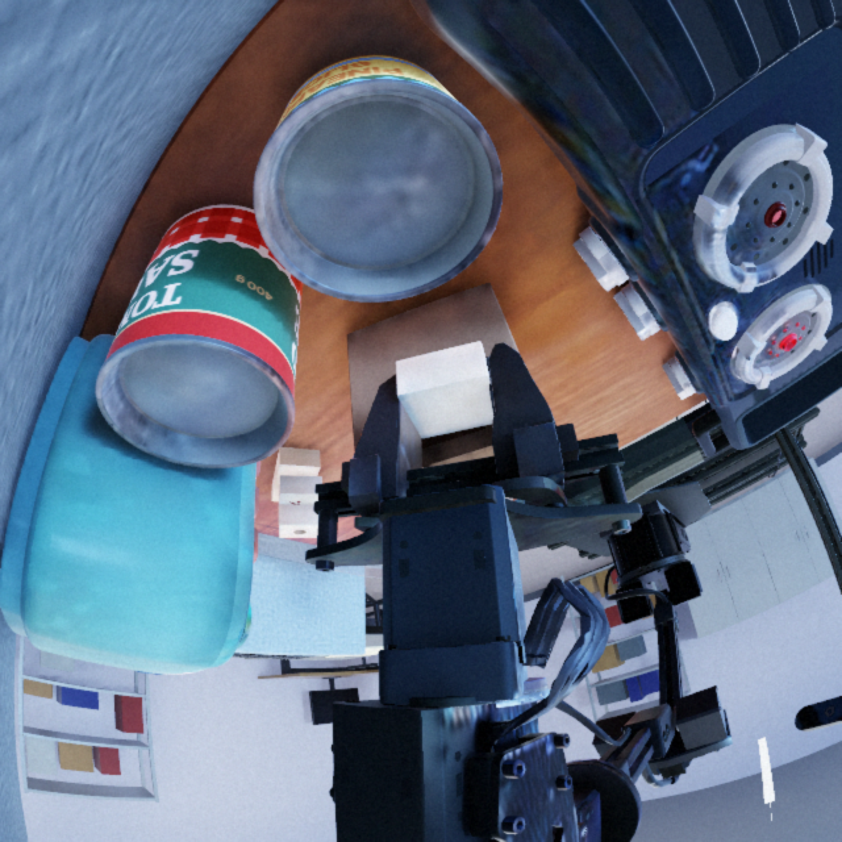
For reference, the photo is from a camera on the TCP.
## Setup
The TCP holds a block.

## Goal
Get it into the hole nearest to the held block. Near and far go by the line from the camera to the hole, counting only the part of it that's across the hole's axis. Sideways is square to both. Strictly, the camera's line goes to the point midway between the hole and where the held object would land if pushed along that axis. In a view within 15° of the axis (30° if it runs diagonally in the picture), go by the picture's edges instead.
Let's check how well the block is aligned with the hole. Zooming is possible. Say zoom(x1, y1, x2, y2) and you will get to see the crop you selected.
zoom(370, 270, 580, 480)
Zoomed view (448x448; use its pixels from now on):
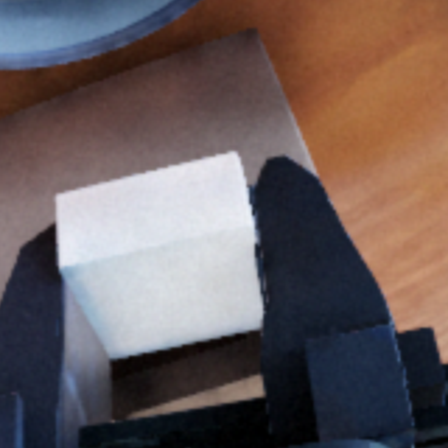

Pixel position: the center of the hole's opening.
x=155, y=327

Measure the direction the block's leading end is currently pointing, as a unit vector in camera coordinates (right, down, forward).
[0.28, 0.52, 0.81]

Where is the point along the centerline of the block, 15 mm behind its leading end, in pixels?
x=169, y=260

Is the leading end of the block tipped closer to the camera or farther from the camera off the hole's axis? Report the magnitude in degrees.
0°

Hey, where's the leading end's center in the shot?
x=188, y=307

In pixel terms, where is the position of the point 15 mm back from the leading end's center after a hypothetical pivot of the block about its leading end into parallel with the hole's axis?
x=165, y=262

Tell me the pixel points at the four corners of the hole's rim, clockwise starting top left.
x=70, y=317, x=227, y=265, x=247, y=337, x=82, y=390

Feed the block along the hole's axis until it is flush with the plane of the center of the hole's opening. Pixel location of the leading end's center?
x=191, y=313

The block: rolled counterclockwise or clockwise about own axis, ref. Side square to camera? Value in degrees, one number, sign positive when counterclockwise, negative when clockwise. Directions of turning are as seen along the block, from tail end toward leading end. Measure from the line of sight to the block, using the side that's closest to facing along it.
-11

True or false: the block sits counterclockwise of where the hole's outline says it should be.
False.

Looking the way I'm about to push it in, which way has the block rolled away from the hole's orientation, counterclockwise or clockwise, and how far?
Clockwise, 5°.

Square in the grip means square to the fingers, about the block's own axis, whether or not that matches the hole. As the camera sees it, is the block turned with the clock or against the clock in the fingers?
against

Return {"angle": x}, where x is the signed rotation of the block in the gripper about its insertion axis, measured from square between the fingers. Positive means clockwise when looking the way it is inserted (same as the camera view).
{"angle": -2}

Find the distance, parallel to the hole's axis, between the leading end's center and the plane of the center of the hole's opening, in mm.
2.1 mm

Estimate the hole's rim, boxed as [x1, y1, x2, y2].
[70, 265, 247, 390]

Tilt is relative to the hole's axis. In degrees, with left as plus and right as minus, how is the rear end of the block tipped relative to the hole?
-3°

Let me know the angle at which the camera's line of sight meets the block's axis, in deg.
35
